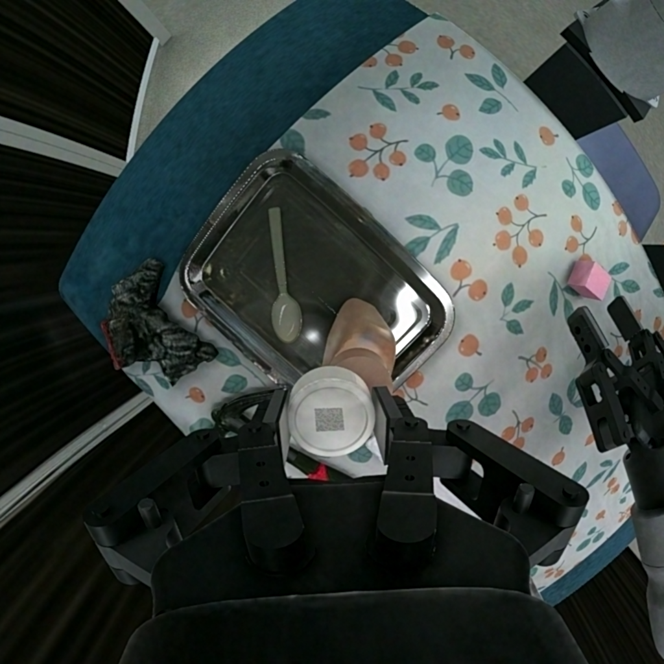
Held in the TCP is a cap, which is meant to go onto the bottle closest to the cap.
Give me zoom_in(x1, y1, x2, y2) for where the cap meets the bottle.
zoom_in(250, 300, 430, 480)
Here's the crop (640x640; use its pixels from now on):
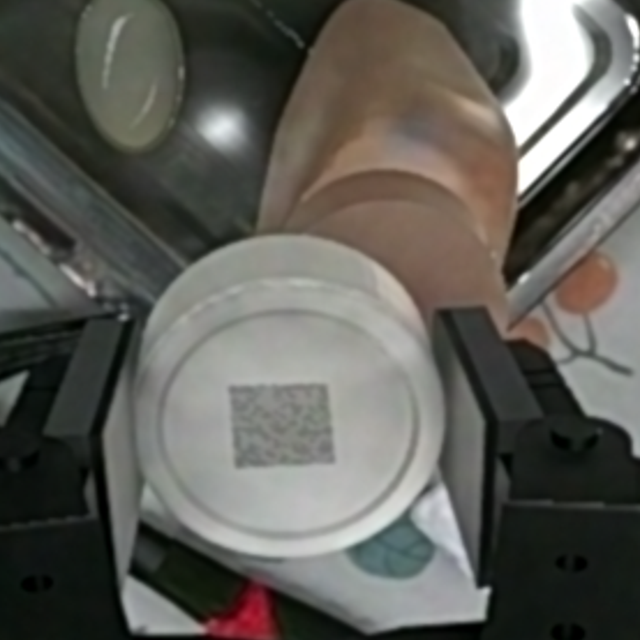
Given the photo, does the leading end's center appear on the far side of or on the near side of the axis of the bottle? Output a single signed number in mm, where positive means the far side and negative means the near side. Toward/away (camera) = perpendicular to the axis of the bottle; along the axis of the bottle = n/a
3
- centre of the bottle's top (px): [388, 317]
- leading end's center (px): [285, 372]
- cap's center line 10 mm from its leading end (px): [286, 403]
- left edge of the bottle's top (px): [265, 319]
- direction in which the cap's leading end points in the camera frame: [-0.03, -0.21, 0.98]
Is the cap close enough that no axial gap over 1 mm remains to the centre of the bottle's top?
no
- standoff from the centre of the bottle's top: 13 mm
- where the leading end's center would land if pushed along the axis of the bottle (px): [288, 336]
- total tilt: 4 deg
